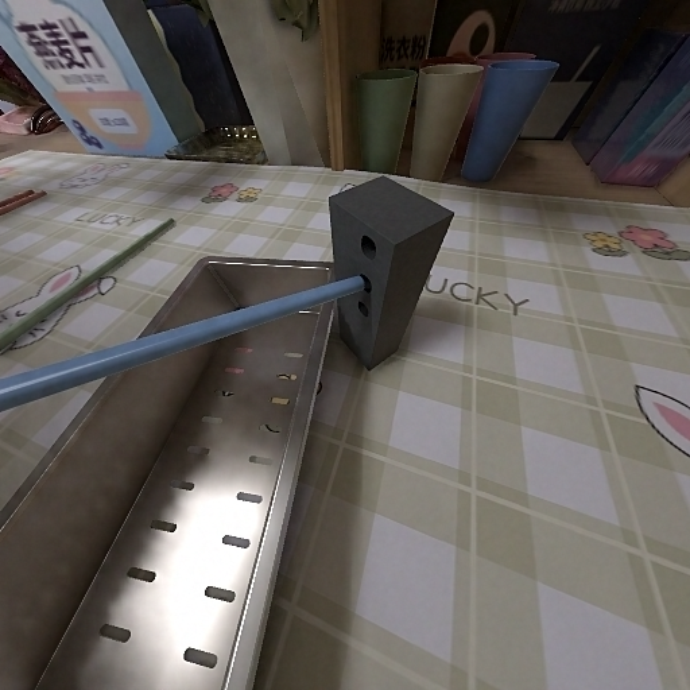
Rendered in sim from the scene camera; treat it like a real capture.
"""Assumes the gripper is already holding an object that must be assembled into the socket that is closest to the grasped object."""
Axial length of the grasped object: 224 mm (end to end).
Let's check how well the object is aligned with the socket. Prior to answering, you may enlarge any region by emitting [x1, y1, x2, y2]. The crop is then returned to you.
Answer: [250, 210, 390, 350]
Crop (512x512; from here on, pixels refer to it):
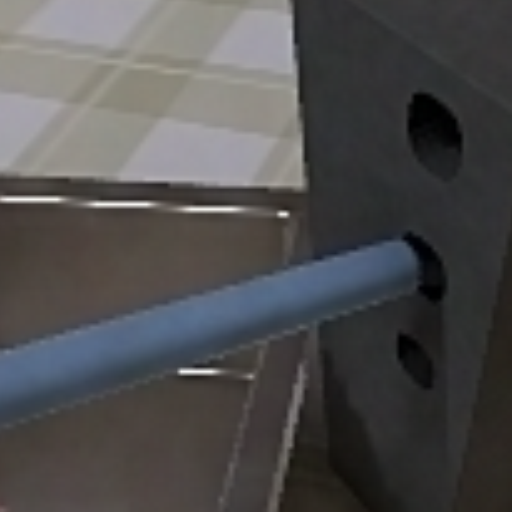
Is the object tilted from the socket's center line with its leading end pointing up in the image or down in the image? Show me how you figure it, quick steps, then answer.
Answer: Leading end at (412, 263)
30 mm back along its center line: (122, 353)
If it were straight, that would be at (152, 410)
The difference has a component of 65.4 px up in the image
At about 11.45 px/mm, that's 65.4 / 11.45 = 5.7 mm
Its back end leans asin(5.7 / 30) = 11° that way, so its leading end points down in the image
Answer: down
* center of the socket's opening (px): (423, 268)
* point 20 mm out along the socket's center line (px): (262, 360)
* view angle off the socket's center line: 60°
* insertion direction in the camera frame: [0.80, -0.53, 0.28]
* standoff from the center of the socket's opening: 1.6 mm
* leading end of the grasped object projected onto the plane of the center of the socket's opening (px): (424, 256)
